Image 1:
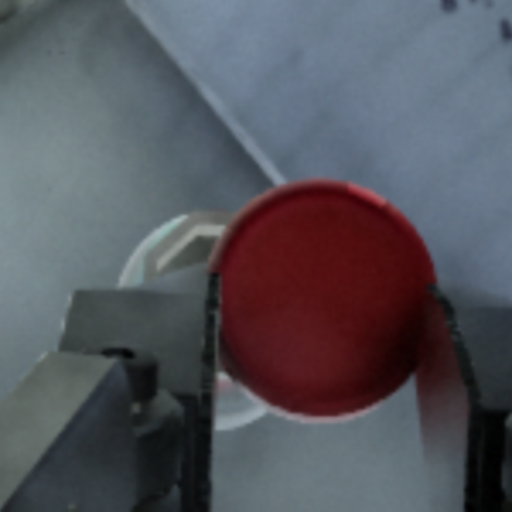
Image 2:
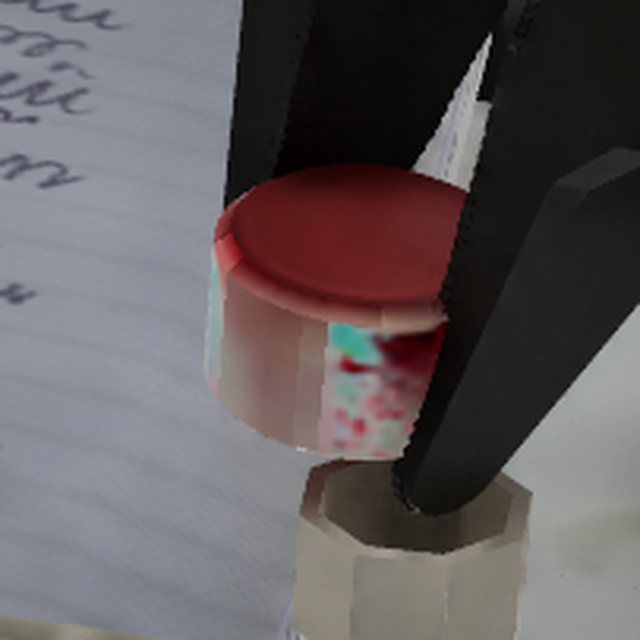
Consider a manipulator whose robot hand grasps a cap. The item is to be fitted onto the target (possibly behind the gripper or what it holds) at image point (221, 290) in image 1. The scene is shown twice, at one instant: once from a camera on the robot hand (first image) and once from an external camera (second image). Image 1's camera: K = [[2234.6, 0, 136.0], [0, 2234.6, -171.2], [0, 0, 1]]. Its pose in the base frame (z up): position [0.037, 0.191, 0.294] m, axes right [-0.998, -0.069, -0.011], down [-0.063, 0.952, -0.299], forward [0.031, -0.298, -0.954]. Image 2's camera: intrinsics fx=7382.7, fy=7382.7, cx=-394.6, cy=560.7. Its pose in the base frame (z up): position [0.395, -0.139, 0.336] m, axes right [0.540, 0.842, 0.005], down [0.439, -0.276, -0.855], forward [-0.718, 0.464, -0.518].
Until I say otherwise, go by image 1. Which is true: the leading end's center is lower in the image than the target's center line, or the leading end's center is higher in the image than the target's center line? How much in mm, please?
2.3 mm lower
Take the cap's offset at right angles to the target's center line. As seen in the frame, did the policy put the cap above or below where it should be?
Below
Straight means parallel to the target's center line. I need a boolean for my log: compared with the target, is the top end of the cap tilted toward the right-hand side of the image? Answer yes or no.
no
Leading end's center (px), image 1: (317, 308)
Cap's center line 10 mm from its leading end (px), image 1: (320, 298)
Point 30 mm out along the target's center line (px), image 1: (229, 257)
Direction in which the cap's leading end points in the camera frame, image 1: [0.05, 0.30, 0.95]
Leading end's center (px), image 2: (355, 383)
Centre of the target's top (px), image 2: (415, 504)
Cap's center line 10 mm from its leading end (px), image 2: (366, 268)
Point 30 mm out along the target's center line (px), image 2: (440, 146)
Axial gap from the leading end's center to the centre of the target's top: 5.1 mm
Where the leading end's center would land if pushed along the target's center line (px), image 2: (351, 441)
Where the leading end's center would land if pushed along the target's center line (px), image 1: (314, 313)
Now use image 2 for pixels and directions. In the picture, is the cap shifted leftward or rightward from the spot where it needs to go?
It's shifted leftward.
